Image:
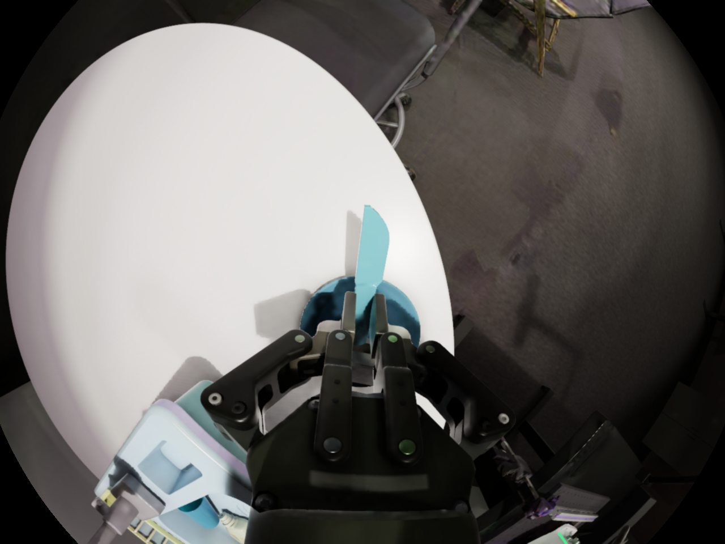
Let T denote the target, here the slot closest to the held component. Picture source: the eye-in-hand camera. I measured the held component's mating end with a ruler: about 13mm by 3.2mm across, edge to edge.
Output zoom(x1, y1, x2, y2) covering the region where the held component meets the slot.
zoom(310, 280, 410, 380)
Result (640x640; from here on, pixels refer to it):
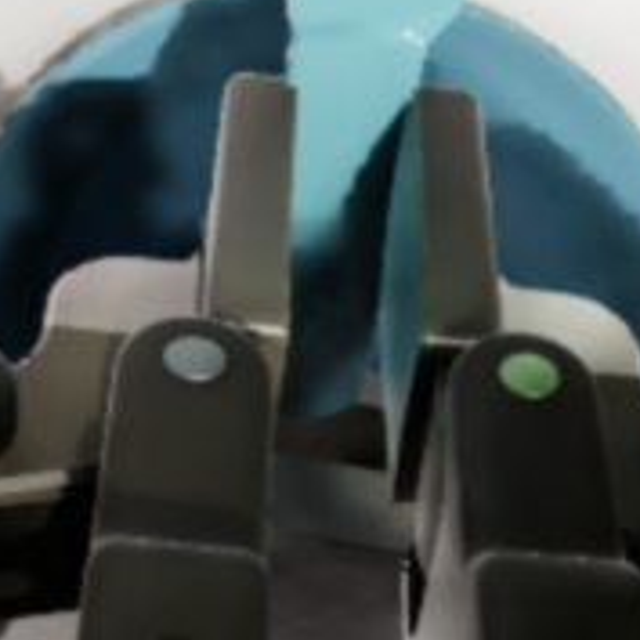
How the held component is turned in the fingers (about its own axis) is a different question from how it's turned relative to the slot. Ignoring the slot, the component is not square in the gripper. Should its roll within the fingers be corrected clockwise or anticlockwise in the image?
Clockwise
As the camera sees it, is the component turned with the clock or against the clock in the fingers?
against
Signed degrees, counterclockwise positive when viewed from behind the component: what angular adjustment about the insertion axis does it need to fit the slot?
-11
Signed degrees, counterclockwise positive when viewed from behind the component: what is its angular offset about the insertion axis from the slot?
+11
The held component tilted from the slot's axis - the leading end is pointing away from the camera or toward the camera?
toward
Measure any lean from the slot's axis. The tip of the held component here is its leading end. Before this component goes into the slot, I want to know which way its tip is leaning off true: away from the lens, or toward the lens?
Toward the lens
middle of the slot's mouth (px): [318, 427]
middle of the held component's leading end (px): [302, 410]
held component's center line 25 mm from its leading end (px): [325, 255]
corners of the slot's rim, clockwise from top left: [245, 381], [403, 411], [393, 474], [230, 443]
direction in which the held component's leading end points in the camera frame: [-0.11, 0.82, 0.55]
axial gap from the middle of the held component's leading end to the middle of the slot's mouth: 2.9 mm
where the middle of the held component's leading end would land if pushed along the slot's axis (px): [299, 424]
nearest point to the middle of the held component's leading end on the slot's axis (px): [320, 413]
